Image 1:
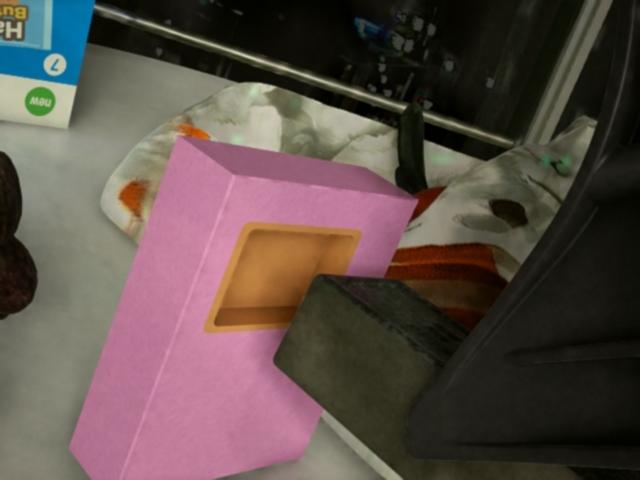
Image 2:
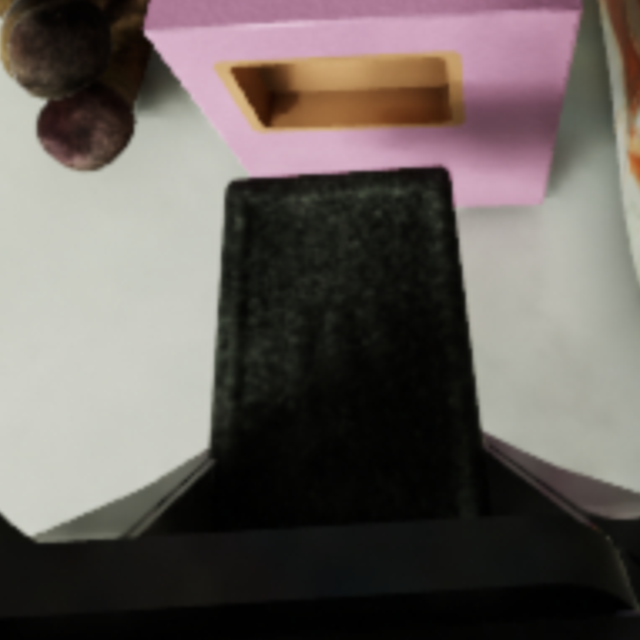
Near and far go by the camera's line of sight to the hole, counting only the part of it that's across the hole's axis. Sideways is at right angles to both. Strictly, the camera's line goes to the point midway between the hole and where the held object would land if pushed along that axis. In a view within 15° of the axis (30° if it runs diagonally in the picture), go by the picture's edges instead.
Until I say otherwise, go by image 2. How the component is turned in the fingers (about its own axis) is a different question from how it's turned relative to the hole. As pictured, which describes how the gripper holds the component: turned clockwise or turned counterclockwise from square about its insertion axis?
It's held turned counterclockwise from square.
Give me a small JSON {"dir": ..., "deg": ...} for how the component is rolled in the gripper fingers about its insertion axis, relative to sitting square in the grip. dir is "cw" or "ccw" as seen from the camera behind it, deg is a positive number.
{"dir": "ccw", "deg": 4}
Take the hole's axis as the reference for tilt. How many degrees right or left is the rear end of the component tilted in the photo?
4° right.
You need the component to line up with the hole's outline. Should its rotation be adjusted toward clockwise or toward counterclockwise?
It should be adjusted toward counterclockwise.
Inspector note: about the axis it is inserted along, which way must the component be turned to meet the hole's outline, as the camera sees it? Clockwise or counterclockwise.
counterclockwise
